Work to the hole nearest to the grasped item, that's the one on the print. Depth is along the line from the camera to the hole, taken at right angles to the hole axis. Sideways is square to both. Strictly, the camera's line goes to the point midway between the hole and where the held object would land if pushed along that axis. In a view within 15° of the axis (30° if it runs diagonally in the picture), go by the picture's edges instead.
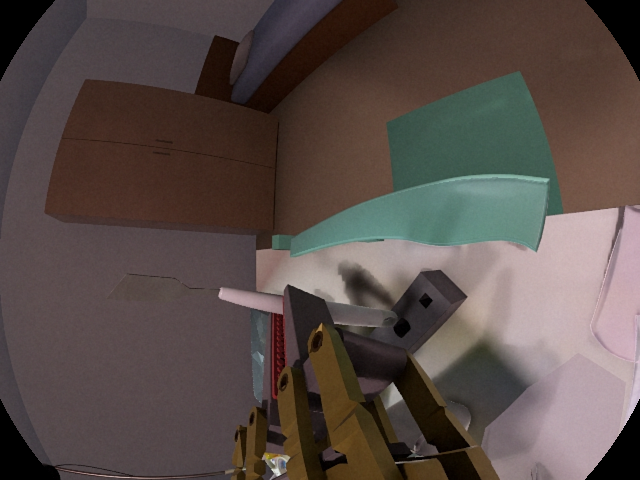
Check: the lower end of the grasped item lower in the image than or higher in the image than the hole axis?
higher
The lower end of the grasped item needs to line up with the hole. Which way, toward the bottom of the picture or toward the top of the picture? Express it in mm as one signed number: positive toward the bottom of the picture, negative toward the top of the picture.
+8.5
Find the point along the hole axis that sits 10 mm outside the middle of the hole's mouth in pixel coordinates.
(394, 330)
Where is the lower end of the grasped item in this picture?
(395, 319)
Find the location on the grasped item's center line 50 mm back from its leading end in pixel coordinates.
(351, 315)
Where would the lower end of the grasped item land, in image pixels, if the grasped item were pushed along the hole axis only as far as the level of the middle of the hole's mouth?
(397, 318)
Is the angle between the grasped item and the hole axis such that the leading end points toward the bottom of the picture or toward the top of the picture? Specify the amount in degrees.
down, 13°
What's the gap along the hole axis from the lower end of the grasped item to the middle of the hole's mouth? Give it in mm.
3.7 mm
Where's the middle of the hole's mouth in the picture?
(401, 328)
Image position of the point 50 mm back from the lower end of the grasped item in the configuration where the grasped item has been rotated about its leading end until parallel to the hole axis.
(351, 332)
